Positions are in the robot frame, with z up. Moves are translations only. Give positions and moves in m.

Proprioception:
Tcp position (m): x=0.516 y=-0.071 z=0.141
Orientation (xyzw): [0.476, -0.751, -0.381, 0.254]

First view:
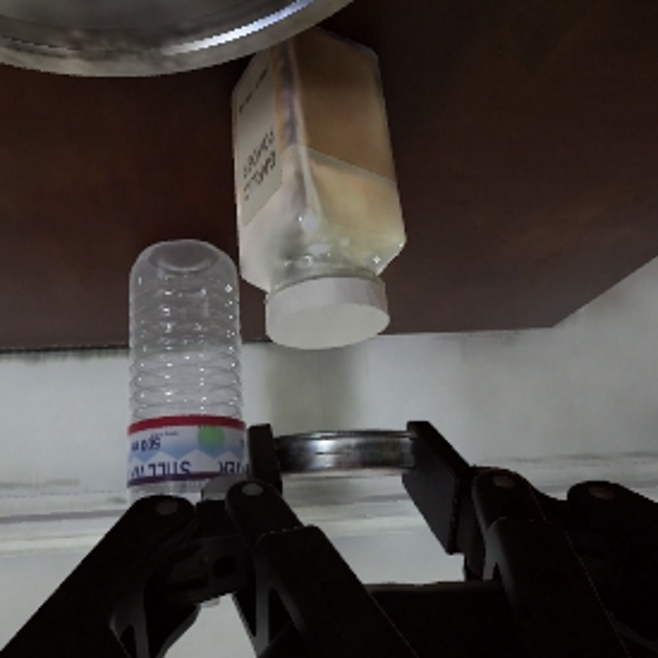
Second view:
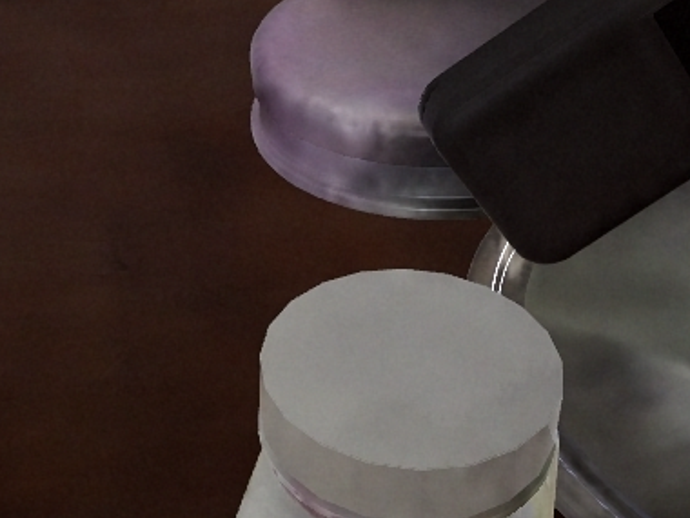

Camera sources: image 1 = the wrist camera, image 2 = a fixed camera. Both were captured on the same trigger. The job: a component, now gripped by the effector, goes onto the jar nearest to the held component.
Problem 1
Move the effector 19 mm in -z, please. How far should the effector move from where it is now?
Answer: x=0.000 y=0.000 z=-0.019
